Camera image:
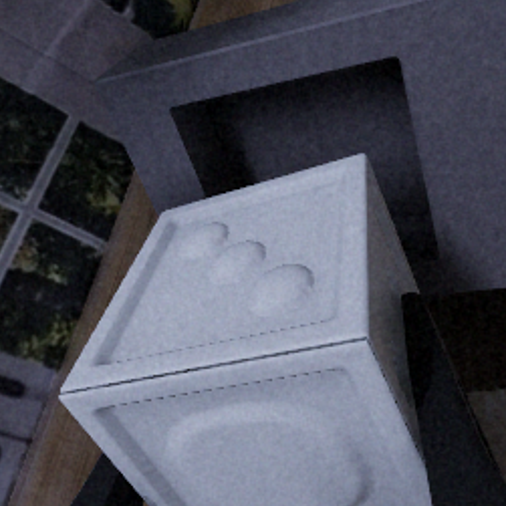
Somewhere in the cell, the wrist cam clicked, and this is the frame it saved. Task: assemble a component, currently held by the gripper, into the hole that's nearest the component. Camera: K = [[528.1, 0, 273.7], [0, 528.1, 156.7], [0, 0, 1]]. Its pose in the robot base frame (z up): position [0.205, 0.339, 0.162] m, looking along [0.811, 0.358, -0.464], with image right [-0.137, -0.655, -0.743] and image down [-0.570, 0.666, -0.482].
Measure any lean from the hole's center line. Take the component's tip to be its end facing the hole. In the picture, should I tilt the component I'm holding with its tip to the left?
No
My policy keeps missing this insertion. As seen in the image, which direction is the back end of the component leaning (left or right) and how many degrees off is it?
Right, 2 degrees
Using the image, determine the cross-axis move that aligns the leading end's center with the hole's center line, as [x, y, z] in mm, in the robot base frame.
[1.6, -16.8, 13.3]
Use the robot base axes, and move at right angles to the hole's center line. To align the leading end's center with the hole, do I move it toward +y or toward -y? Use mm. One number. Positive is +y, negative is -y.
-17
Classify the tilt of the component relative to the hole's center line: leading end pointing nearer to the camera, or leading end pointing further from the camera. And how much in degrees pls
Further, 1°
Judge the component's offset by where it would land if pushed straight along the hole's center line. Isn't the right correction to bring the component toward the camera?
Yes
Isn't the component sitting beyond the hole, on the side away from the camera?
Yes
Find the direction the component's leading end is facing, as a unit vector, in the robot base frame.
[0.95, -0.10, -0.28]
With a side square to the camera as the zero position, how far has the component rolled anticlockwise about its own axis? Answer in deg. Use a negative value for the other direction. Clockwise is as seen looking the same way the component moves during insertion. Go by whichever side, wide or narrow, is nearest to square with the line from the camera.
+29
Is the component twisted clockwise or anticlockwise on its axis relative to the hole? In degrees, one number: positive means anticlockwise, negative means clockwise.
+6
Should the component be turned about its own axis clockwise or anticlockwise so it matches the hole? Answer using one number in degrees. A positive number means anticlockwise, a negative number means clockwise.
-6
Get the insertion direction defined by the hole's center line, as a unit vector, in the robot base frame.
[0.95, -0.14, -0.29]
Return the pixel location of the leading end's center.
[299, 267]
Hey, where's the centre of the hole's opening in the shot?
[308, 185]
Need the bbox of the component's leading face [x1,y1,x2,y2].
[161, 149, 431, 356]
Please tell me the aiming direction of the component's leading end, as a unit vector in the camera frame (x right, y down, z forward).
[0.14, -0.48, 0.87]
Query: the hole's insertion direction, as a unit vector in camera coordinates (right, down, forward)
[0.18, -0.49, 0.85]
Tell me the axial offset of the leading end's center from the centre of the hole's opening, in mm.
5 mm
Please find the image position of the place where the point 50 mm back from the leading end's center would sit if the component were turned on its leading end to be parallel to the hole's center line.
[258, 461]
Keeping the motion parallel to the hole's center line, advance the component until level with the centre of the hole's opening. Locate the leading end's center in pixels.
[301, 253]
